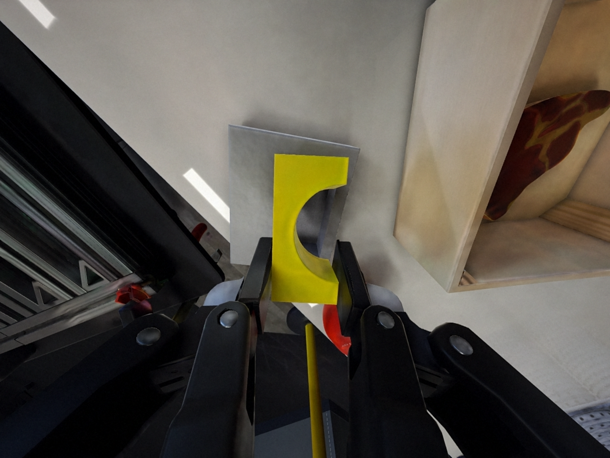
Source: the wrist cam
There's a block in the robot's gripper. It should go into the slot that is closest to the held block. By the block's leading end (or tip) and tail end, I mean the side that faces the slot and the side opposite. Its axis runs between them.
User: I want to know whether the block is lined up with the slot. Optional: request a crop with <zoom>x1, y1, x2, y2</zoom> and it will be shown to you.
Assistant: <zoom>200, 120, 410, 330</zoom>
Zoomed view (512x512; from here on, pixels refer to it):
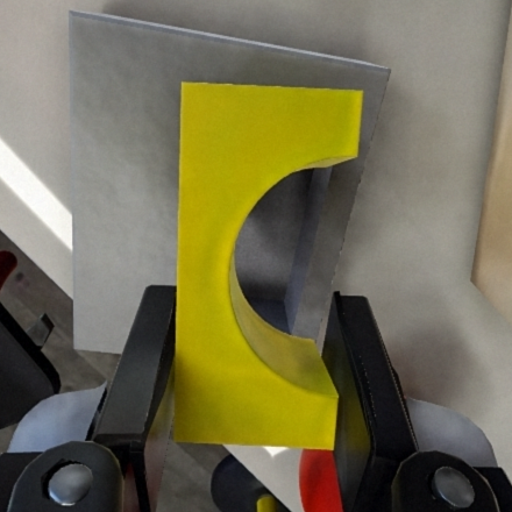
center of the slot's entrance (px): (258, 233)
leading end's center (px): (258, 252)
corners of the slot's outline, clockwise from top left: (215, 97), (344, 119), (290, 337), (188, 326)
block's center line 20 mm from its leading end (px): (260, 266)
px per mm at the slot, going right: 3.9
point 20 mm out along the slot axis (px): (262, 270)
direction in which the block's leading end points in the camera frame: [-0.01, -0.16, 0.99]
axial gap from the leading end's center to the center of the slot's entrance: 11.0 mm
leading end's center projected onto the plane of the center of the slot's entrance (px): (256, 234)
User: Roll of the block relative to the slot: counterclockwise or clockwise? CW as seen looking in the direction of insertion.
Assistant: counterclockwise
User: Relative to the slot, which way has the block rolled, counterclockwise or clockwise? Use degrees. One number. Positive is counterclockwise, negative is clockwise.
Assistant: 6
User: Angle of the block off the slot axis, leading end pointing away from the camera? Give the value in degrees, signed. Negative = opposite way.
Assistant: 19
